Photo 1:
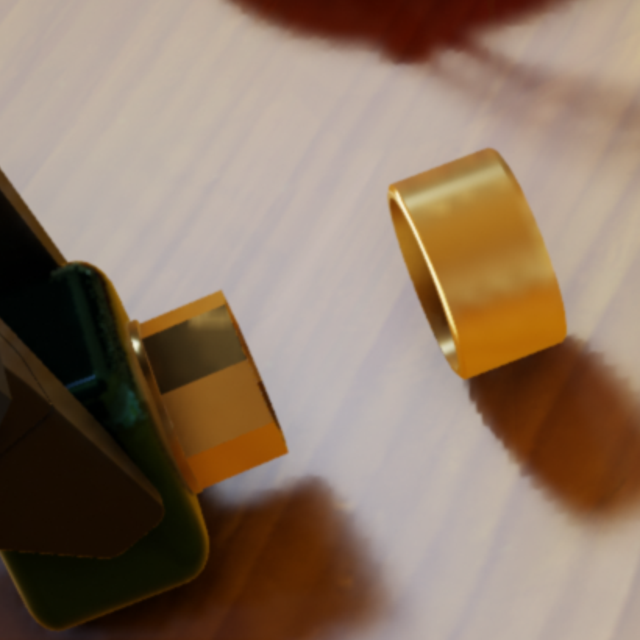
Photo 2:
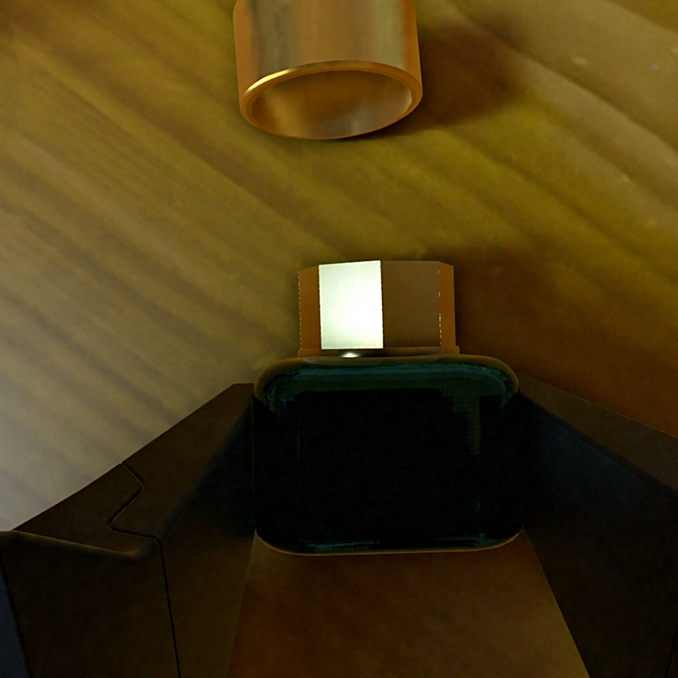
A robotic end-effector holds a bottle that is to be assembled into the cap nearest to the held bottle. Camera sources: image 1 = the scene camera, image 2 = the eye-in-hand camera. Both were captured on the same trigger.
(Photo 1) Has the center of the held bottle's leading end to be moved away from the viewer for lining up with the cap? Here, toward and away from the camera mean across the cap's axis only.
yes
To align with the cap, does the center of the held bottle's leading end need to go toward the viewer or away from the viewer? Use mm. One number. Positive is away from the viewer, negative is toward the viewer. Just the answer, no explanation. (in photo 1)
+4.1
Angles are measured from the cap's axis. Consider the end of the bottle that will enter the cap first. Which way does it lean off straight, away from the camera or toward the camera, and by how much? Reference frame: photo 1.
Toward the camera, 4°
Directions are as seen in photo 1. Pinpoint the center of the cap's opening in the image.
x=423, y=283
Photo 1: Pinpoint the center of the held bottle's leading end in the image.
x=257, y=370
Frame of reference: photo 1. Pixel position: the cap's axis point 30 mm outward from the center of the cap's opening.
x=230, y=357
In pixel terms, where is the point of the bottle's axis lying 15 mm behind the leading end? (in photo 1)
x=159, y=407
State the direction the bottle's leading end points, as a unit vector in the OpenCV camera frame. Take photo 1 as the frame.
[0.93, -0.36, 0.05]
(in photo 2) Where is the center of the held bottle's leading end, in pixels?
x=375, y=266
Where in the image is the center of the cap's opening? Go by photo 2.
x=331, y=107
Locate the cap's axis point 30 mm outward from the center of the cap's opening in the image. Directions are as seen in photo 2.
x=346, y=285
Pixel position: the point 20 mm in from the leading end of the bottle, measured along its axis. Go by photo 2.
x=378, y=387
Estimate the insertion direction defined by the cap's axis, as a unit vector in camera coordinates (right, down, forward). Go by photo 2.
[-0.08, -0.99, 0.06]
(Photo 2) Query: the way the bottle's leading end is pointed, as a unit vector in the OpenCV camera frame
[-0.02, -1.00, 0.01]
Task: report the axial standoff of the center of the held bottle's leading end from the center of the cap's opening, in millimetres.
27.3
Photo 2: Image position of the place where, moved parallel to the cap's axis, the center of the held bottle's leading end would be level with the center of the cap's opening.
x=361, y=105
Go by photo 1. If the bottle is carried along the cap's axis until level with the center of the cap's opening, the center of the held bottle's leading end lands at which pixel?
x=433, y=302
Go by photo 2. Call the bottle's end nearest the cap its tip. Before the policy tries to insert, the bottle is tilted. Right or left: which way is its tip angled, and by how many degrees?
Right, 4 degrees
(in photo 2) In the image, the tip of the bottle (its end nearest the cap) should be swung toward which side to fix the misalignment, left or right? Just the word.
left
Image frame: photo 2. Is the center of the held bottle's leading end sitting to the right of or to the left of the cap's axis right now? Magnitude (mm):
5.1 mm right
